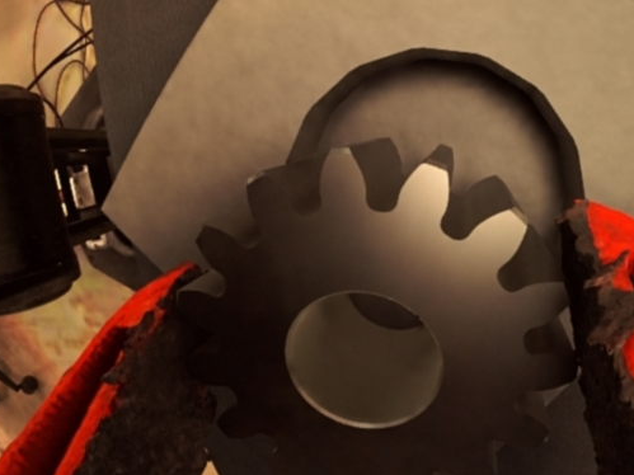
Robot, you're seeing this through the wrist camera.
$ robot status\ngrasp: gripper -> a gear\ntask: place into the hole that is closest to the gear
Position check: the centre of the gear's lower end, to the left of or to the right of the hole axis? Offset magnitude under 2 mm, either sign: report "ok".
ok

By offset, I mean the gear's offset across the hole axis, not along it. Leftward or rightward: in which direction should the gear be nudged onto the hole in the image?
Rightward

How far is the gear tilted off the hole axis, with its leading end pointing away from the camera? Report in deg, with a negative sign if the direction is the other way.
1

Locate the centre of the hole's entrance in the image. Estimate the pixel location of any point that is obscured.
[430, 205]

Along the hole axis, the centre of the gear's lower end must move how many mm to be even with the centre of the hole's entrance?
Can't tell exactly from nearly end-on: roughly 1 to 12 mm. A side view would settle it.

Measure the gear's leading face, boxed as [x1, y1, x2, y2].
[263, 137, 542, 401]

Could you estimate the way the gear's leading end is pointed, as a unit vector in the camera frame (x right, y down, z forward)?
[0.15, -0.05, 0.99]

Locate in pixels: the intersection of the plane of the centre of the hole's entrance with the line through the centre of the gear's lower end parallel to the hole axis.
[400, 272]

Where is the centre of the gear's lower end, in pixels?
[396, 282]

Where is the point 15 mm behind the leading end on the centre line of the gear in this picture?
[379, 323]

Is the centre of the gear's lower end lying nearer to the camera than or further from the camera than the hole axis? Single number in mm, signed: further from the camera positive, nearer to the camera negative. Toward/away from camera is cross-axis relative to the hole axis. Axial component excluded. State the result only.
11.6

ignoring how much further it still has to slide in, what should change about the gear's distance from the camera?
make it closer

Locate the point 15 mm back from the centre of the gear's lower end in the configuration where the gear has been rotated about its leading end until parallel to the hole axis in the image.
[379, 325]
